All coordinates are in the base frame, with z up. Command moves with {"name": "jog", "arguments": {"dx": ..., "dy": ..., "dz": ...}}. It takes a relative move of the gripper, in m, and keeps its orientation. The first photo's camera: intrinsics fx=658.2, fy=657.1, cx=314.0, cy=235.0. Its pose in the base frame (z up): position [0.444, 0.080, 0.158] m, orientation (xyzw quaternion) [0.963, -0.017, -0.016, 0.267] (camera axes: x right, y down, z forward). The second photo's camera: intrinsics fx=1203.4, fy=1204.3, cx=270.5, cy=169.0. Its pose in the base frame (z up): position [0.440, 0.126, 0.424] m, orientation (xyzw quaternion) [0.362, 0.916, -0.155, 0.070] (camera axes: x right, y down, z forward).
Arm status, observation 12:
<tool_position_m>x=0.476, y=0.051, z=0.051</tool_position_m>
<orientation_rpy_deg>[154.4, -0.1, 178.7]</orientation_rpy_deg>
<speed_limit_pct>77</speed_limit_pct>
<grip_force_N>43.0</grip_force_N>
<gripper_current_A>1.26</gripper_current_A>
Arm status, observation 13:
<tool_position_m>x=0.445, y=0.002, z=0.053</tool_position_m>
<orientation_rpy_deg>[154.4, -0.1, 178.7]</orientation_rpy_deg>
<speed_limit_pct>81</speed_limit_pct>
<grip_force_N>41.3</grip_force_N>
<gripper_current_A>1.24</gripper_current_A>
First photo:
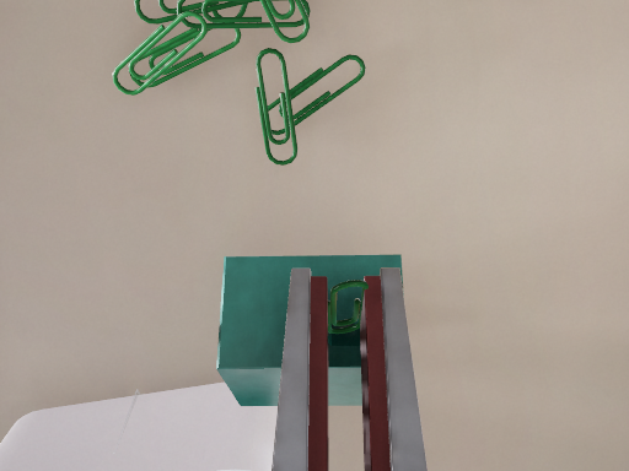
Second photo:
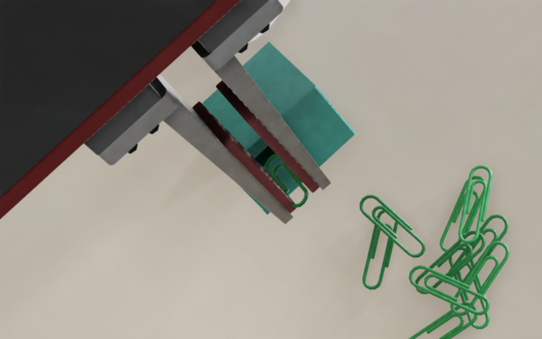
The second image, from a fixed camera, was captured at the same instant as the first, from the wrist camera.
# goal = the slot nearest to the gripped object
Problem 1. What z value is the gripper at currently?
0.053
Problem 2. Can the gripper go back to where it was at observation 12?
{"name": "jog", "arguments": {"dx": 0.031, "dy": 0.049, "dz": -0.002}}
